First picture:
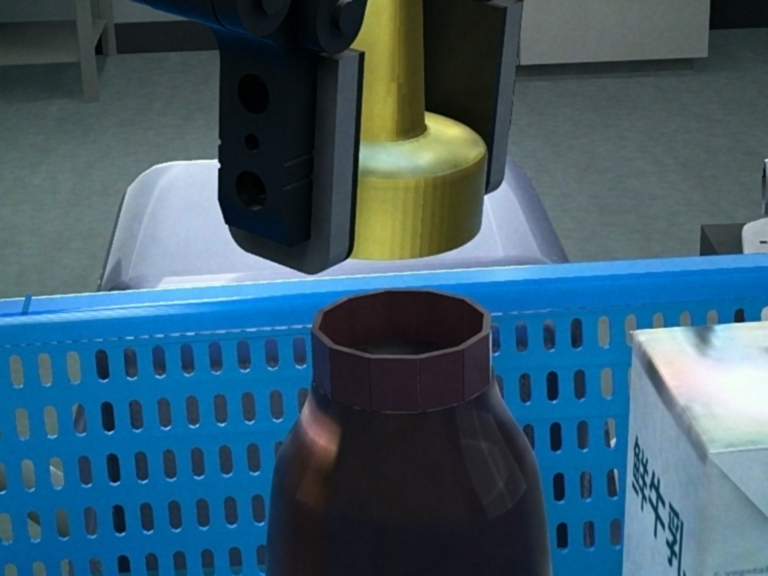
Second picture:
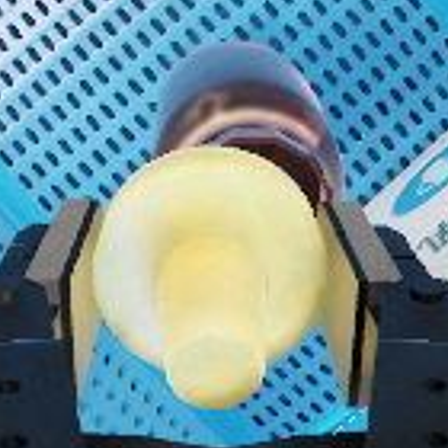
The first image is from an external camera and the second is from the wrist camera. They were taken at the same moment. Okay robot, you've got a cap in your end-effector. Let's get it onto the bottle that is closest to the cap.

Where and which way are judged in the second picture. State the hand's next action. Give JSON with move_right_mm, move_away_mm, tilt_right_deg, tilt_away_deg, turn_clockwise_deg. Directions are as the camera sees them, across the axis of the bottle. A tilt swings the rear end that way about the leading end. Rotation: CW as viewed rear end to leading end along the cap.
{"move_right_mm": 9.6, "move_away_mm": 0.5, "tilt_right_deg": -1, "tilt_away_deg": -5, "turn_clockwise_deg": 0}

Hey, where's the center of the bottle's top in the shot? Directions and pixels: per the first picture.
[401, 321]

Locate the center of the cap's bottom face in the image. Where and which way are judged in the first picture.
[369, 217]

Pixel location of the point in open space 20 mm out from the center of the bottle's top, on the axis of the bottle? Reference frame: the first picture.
[399, 221]

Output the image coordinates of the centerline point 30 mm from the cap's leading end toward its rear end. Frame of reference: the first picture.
[378, 53]

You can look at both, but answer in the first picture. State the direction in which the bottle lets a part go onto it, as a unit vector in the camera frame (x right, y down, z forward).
[0.03, 0.93, 0.37]

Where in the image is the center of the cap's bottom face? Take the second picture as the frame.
[209, 248]

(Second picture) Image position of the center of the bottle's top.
[255, 212]

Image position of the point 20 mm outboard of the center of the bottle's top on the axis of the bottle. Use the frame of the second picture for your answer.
[260, 240]

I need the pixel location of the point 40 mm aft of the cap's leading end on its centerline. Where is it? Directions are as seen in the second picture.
[214, 357]

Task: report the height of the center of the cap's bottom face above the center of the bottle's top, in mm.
24 mm

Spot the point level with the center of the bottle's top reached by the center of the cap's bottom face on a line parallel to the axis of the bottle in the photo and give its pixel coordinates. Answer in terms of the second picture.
[210, 214]

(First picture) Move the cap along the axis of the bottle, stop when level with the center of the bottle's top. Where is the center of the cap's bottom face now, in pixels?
[373, 339]
